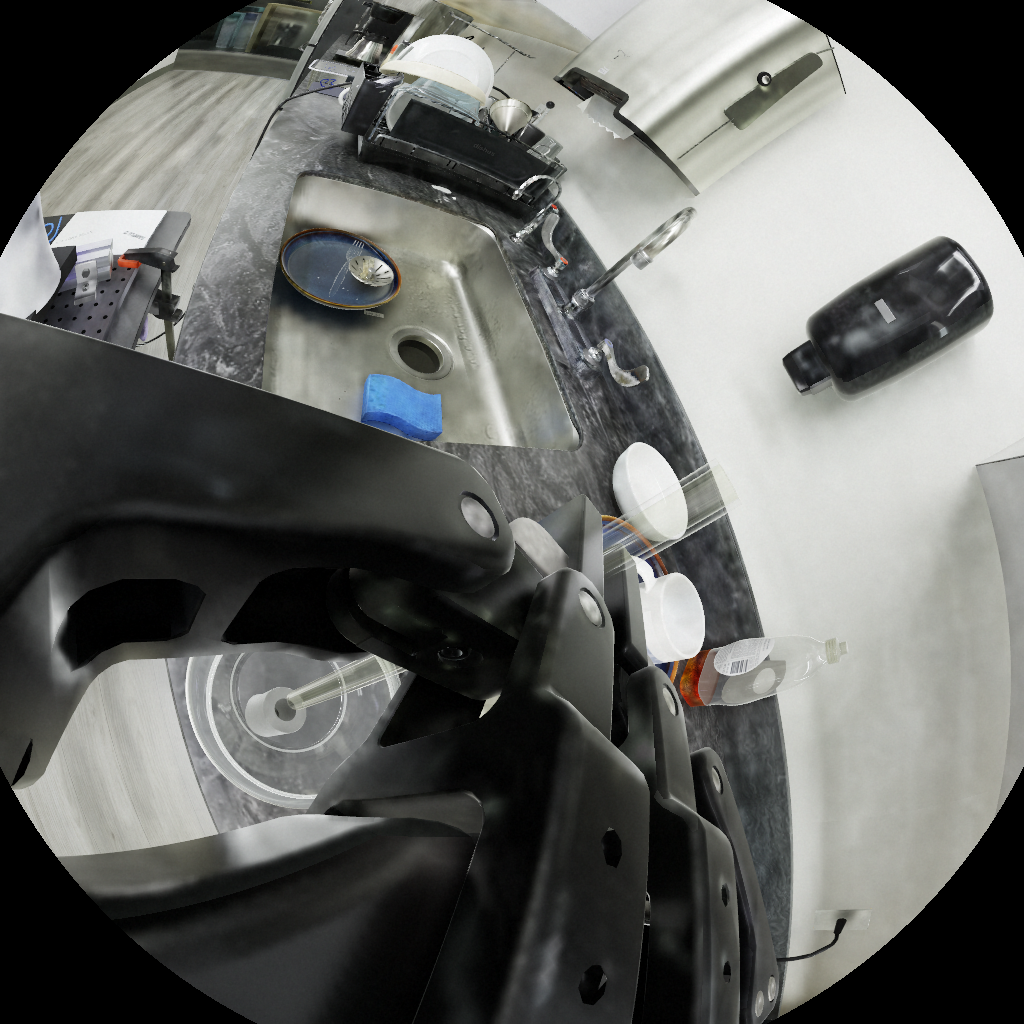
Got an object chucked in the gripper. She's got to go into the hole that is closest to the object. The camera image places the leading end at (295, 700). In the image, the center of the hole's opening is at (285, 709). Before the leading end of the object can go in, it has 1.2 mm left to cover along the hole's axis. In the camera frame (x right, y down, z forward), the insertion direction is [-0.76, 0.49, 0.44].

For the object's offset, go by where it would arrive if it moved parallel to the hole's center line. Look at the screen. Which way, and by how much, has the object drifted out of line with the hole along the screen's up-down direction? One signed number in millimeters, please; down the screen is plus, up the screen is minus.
-3 mm

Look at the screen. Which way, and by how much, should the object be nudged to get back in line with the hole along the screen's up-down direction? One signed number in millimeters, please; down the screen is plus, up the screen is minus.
+3 mm

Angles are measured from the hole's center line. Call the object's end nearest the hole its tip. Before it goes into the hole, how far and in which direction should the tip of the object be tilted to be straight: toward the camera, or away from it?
2° toward the camera

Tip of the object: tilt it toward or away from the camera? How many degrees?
Toward, 2°

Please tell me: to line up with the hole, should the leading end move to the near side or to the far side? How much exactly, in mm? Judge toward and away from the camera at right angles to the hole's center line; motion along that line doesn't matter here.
Near side, 7 mm

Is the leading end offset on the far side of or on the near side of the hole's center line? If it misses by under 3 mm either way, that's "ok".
Far side

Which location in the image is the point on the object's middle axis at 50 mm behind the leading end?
(332, 685)

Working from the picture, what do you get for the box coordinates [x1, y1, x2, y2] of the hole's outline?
[274, 698, 295, 721]

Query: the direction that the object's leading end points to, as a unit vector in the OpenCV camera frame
[-0.73, 0.49, 0.47]

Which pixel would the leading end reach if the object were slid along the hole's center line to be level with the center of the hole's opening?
(294, 700)
